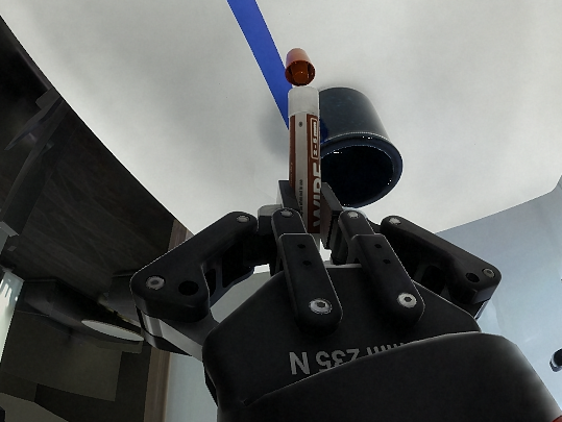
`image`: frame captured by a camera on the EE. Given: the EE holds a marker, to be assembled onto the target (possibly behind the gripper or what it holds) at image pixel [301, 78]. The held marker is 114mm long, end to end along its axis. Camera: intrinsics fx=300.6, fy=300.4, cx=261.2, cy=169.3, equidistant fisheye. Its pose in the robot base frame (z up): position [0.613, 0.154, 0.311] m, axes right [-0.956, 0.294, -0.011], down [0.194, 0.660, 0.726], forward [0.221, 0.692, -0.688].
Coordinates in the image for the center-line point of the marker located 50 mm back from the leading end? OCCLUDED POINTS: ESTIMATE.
[304, 175]
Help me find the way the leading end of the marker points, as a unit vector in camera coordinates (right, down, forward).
[0.02, -0.98, 0.19]
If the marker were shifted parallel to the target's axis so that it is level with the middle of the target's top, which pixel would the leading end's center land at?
[302, 87]
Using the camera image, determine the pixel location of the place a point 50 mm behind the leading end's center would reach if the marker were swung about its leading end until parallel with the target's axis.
[313, 149]
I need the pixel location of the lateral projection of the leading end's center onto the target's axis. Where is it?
[302, 82]
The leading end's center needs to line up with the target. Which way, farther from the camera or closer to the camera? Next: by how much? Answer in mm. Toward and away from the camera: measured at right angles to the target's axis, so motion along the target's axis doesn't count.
closer, 6.8 mm
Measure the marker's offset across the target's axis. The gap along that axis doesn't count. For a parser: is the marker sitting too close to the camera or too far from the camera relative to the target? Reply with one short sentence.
It is too far from the camera.
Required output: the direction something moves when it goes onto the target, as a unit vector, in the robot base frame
[0.00, 0.00, -1.00]
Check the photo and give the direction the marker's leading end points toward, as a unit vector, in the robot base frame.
[-0.17, -0.51, -0.84]
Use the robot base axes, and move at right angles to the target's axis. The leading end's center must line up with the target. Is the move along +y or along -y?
-y
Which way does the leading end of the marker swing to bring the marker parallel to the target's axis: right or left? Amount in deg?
left, 8°
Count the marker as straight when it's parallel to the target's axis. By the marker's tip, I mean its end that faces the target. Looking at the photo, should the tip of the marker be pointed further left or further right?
It should be pointed further left.
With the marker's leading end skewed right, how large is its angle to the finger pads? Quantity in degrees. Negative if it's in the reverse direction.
-1
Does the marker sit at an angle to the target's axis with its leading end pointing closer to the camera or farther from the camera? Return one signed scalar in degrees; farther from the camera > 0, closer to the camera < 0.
-31
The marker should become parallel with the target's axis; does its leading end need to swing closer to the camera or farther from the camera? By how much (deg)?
farther, 31°
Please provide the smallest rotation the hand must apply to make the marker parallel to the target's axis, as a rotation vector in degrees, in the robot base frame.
[31, -10, 0]
